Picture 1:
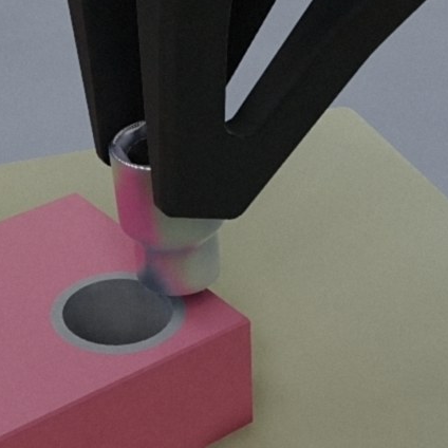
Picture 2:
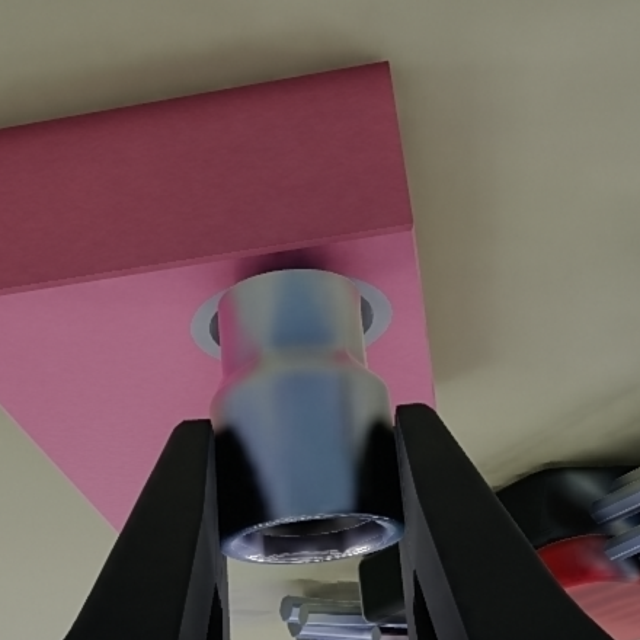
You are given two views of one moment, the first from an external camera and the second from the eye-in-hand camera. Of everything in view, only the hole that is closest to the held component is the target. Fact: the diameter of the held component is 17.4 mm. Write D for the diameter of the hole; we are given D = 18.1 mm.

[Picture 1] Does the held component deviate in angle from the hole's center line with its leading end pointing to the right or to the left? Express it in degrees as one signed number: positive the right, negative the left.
3

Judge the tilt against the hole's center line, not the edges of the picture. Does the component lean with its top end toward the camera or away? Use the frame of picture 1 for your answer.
toward

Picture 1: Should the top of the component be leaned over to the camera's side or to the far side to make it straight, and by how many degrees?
To the far side, 2 degrees.

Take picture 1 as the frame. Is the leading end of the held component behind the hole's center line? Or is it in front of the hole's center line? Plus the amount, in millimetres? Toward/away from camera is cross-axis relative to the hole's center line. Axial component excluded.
behind, 6 mm

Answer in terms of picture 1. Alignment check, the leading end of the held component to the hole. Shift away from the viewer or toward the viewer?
toward

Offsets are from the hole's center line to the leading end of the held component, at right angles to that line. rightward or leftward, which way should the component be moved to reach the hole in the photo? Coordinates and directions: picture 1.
leftward

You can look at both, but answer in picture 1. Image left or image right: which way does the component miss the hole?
Image right
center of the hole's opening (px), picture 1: (117, 310)
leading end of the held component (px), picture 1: (178, 269)
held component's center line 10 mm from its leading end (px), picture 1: (172, 219)
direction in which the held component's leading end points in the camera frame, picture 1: [0.15, 0.90, 0.40]
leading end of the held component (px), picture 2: (288, 300)
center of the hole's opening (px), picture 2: (291, 324)
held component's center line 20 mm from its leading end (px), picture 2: (308, 492)
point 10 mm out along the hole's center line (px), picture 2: (299, 406)
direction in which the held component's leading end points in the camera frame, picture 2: [-0.09, -0.92, 0.38]
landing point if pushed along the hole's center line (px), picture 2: (285, 269)
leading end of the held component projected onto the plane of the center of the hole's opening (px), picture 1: (179, 288)

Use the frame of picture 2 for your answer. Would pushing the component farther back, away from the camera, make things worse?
No
